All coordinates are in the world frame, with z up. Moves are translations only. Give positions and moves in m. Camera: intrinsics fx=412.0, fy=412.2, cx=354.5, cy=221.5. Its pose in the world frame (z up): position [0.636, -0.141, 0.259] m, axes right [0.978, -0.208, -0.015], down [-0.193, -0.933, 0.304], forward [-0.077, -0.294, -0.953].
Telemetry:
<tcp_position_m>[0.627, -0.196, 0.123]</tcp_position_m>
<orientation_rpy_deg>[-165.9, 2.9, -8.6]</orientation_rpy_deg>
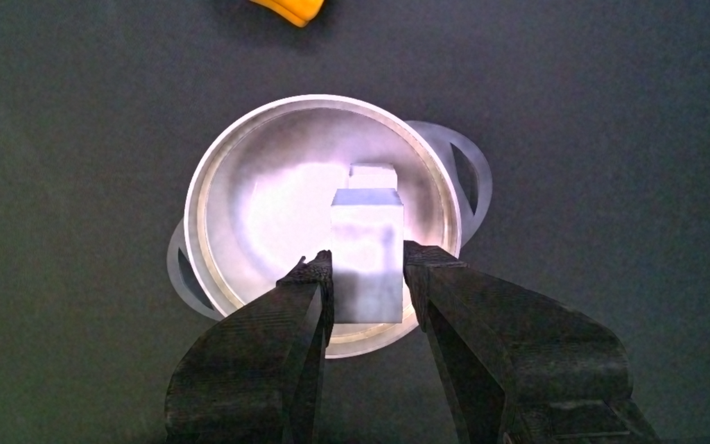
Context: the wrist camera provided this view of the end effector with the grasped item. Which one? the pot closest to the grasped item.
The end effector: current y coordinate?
-0.196
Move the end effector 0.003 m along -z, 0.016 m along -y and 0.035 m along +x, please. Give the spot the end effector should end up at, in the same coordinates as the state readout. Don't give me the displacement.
[0.662, -0.212, 0.120]
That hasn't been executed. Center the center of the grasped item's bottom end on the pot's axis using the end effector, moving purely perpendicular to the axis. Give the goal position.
[0.608, -0.198, 0.123]
